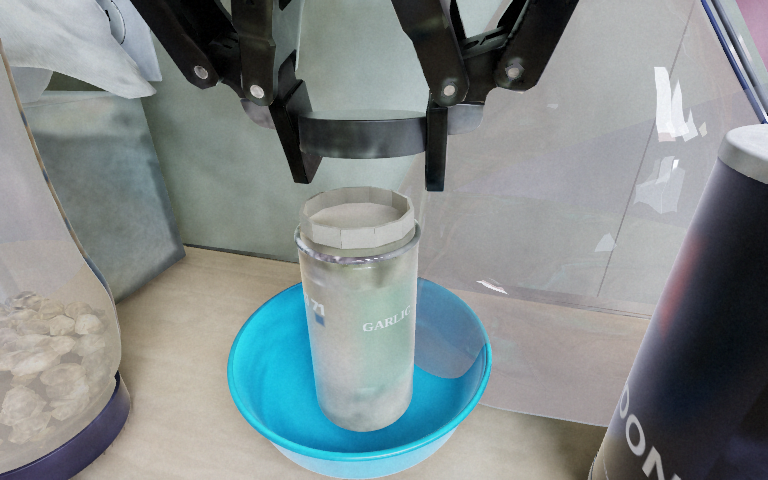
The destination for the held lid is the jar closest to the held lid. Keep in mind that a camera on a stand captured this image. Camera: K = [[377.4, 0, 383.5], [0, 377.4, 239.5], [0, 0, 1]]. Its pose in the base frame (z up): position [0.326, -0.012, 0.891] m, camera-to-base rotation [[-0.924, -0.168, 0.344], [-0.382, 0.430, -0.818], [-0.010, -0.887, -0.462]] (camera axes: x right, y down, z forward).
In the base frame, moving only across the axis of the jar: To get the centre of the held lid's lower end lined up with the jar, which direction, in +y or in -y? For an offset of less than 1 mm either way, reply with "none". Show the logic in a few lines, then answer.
Move right ≈ -3.9 mm, along [-0.90, -0.44, 0.00]
Move away from the camera ≈ -13.7 mm, along [0.44, -0.90, 0.00]
y: -3.9 × -0.44 + -13.7 × -0.9 = 14.0 mm
So: +y
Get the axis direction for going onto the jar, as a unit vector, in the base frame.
[0.00, 0.00, -1.00]
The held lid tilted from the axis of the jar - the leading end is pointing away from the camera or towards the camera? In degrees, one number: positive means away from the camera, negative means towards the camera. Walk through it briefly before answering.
Leading end at [364, 146]
10 mm back along its center line: [364, 120]
If it were straight, that would be at [363, 120]
The difference has a component of 0.4 px away from the camera
At about 0.47 px/mm, that's 0.4 / 0.47 = 0.9 mm
Its rear end leans asin(0.9 / 10) = 5° that way, so its leading end points towards the camera
So: -5
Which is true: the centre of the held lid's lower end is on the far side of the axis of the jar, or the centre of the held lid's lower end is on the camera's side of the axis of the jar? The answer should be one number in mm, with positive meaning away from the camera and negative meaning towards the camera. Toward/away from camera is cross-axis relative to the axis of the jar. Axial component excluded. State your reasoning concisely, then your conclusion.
Leading end at [364, 146], jar at [357, 205]
Gap along the axis ≈ 18.9 mm
Pushed straight on, it lands at [366, 192]
Its miss has a component of 12.4 px away from the camera
Scale that way ≈ 0.91 px/mm
Offset = 12.4 / 0.91 = 13.6 mm
So: +13.6
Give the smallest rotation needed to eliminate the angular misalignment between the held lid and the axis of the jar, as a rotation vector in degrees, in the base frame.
[-4, -1, 0]
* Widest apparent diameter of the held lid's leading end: 129 px
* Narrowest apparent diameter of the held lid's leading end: 22 px
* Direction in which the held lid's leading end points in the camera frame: [0.00, 0.92, 0.39]
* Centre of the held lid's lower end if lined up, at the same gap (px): [354, 156]
